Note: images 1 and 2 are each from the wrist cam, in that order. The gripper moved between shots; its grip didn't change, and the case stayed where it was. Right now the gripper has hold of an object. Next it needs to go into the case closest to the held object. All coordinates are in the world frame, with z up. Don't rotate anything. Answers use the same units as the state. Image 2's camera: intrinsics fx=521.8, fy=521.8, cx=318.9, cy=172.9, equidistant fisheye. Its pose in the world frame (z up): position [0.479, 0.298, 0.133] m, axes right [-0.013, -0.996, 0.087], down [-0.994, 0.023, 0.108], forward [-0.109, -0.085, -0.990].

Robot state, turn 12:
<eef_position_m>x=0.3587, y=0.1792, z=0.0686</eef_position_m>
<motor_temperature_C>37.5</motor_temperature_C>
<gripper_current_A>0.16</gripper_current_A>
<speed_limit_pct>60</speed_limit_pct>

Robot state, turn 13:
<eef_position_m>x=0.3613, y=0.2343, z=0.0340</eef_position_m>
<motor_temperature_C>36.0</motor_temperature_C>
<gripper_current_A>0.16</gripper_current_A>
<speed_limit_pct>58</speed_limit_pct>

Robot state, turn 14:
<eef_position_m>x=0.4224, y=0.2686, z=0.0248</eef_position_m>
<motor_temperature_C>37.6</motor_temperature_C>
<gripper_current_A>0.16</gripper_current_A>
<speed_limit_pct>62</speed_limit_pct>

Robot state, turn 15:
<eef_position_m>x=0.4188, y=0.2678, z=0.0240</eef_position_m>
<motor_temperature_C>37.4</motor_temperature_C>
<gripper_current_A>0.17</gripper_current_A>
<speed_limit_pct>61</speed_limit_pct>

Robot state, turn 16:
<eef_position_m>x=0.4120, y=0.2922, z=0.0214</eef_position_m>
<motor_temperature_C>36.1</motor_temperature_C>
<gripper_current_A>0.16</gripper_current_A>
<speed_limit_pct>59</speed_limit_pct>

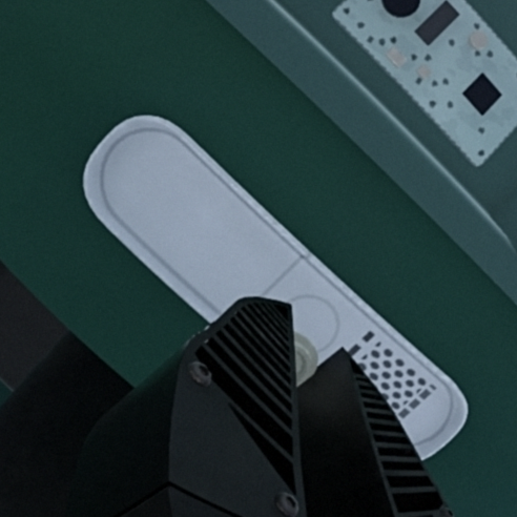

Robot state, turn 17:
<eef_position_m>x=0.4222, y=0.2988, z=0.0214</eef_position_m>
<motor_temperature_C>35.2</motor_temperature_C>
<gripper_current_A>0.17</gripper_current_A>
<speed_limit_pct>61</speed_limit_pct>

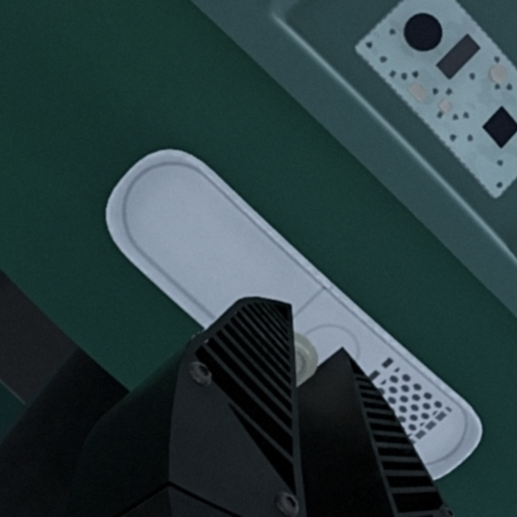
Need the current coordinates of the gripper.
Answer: x=0.4222, y=0.2988, z=0.0214
